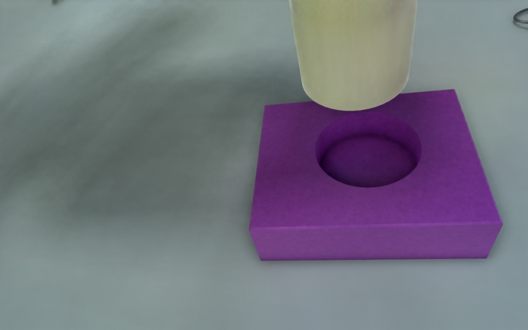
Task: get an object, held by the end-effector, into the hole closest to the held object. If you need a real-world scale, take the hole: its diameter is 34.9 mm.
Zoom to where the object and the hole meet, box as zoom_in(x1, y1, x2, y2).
zoom_in(258, 0, 528, 270)
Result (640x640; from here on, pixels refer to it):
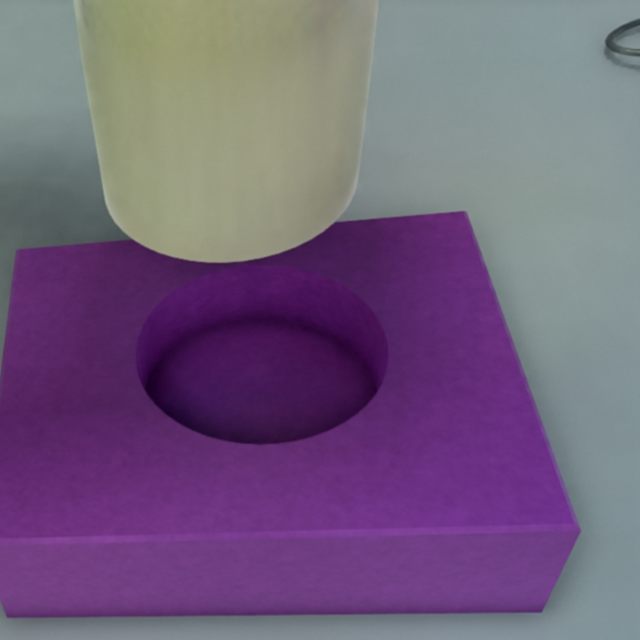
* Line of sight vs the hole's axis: 43 deg
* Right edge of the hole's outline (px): [388, 345]
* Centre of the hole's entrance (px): [257, 347]
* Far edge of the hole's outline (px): [256, 265]
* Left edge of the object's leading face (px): [113, 200]
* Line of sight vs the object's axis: 52 deg
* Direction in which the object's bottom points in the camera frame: [0.18, 0.65, 0.74]
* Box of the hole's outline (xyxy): [135, 265, 388, 444]
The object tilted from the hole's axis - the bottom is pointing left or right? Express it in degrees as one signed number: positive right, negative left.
0
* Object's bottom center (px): [227, 194]
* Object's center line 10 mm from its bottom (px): [225, 127]
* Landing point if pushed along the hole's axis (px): [229, 328]
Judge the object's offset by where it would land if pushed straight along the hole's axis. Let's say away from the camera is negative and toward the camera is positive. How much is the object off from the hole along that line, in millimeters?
-3.8 mm
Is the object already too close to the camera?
No
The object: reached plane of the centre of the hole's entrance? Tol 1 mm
No
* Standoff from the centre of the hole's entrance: 24.4 mm
